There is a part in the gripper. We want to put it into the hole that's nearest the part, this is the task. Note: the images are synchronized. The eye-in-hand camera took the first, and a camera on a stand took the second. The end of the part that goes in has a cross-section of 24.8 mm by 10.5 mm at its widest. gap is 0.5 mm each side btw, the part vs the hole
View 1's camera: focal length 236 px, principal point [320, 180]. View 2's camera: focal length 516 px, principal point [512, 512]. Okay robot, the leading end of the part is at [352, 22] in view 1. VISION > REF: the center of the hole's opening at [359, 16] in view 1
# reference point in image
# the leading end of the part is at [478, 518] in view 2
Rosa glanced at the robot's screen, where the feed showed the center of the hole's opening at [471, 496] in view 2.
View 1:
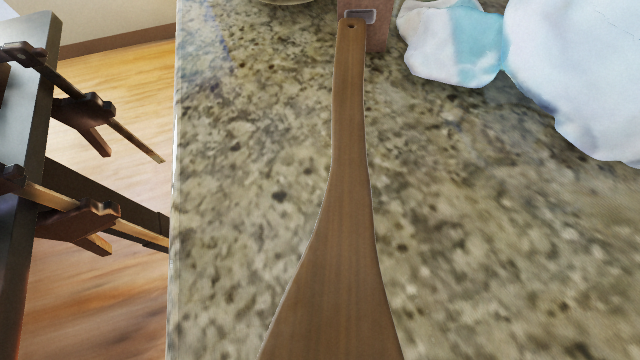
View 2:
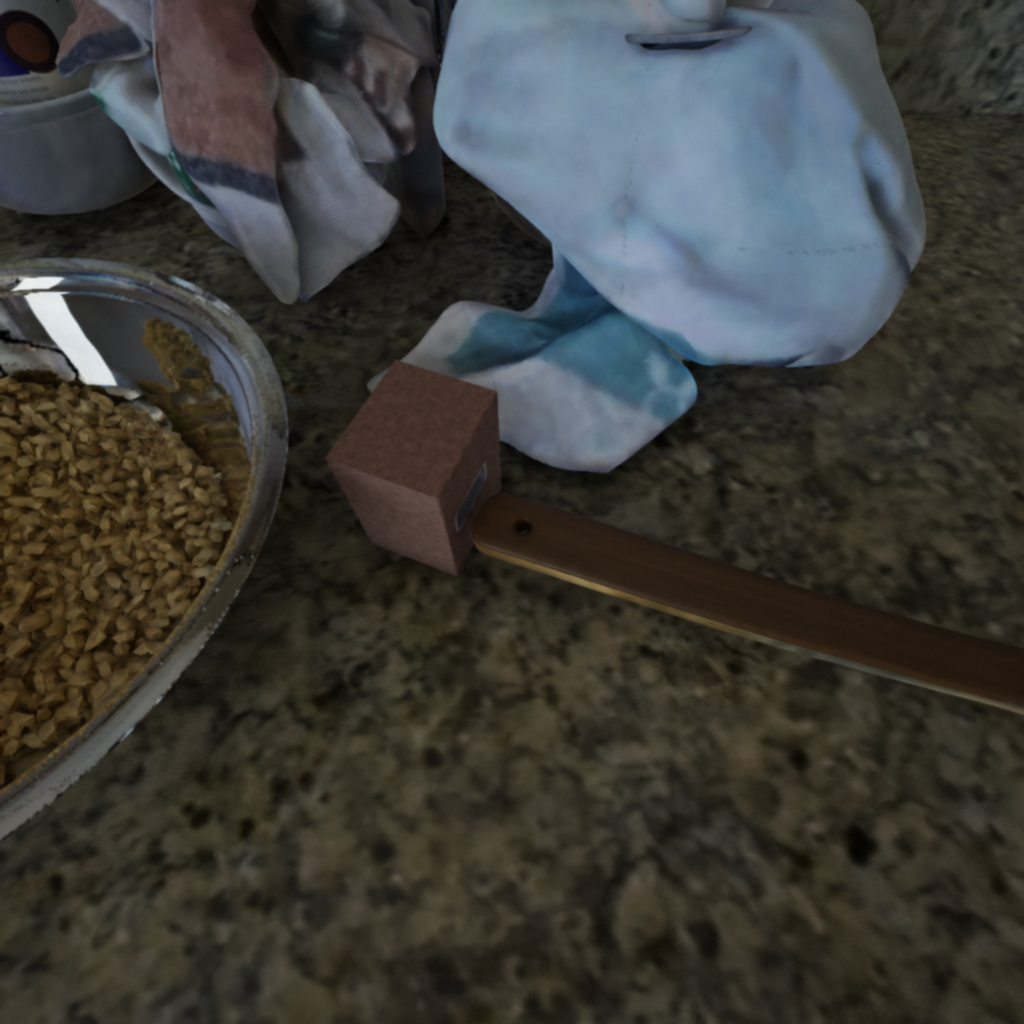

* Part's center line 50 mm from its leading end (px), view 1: [351, 51]
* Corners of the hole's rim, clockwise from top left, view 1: [346, 10], [374, 9], [373, 23], [345, 23]
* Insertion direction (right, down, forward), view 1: [0.07, -0.89, 0.46]
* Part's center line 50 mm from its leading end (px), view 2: [603, 557]
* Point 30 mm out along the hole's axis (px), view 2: [543, 522]
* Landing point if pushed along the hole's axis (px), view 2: [464, 513]
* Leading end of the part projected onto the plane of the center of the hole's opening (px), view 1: [352, 18]

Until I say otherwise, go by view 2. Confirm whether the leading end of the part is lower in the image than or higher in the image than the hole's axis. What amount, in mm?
Lower, 6.9 mm

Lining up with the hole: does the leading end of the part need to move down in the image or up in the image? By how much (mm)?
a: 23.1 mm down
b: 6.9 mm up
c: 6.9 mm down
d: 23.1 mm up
b

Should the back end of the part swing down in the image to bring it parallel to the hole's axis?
Yes

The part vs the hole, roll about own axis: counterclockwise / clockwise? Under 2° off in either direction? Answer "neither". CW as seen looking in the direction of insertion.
neither

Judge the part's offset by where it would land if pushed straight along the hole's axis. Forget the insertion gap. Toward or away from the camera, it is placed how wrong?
Too much toward the camera

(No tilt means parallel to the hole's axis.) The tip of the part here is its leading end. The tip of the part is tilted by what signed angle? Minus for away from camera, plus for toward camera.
-6°

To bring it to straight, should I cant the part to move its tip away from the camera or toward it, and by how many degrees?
Tip toward the camera, 6°
